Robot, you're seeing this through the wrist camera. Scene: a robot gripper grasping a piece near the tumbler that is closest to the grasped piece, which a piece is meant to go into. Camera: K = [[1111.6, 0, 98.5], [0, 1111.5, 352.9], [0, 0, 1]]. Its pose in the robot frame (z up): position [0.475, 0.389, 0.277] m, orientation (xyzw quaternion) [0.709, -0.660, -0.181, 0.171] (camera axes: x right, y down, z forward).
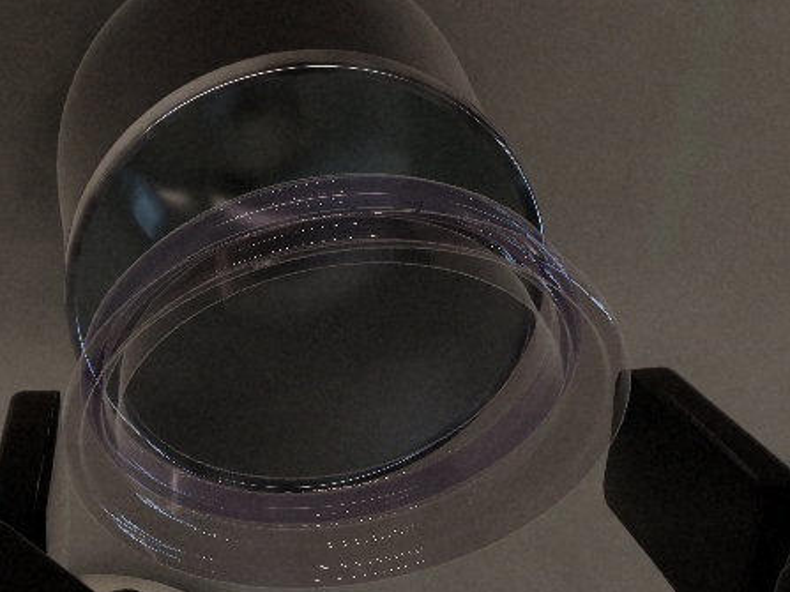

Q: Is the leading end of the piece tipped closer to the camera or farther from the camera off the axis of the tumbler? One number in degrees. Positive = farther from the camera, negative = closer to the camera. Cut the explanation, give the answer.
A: -18
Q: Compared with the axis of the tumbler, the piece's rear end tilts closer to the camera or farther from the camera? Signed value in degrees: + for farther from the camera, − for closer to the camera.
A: +18
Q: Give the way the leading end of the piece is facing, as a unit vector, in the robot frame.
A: [0.31, 0.07, -0.95]
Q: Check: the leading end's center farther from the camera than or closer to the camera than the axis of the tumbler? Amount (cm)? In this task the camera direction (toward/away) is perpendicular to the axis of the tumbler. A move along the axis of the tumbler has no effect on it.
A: 0.03 cm farther
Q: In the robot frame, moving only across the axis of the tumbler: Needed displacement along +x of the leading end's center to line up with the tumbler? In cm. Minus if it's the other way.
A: +0.01
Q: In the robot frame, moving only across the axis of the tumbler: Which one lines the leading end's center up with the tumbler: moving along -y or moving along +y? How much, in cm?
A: 0.04 cm +y
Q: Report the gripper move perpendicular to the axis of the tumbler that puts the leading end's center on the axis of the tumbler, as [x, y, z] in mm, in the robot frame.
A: [0.1, 0.4, 0.0]
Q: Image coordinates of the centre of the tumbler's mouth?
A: (302, 300)
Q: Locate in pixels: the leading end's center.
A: (320, 354)
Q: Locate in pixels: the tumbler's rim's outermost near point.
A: (239, 87)
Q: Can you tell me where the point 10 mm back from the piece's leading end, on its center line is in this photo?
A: (331, 405)
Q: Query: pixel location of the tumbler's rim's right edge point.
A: (533, 232)
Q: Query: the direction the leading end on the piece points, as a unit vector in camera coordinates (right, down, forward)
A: [-0.02, -0.73, 0.68]
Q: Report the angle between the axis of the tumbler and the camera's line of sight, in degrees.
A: 27
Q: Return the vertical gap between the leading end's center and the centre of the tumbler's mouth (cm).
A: 1.82
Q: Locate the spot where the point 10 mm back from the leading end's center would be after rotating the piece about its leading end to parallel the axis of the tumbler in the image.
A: (330, 388)
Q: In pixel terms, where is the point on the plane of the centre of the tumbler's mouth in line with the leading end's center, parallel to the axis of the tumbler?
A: (304, 301)
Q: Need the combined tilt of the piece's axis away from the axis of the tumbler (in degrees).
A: 19
